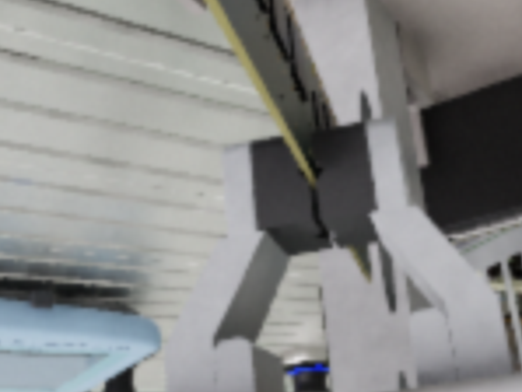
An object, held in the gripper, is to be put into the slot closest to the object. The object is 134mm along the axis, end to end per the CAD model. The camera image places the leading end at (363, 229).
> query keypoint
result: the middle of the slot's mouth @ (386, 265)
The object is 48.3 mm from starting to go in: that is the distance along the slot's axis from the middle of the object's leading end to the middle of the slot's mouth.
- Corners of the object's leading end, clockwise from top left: (355, 181), (359, 180), (373, 279), (368, 280)
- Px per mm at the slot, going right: 2.8
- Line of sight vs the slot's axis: 26.9 degrees
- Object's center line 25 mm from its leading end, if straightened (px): (320, 199)
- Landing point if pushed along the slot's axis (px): (425, 272)
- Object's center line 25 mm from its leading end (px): (349, 197)
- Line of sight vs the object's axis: 19.2 degrees
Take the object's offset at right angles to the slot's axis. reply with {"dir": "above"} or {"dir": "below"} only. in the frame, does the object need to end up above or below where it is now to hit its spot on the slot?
{"dir": "above"}
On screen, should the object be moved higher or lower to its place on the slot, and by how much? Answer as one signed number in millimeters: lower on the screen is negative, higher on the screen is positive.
+4 mm
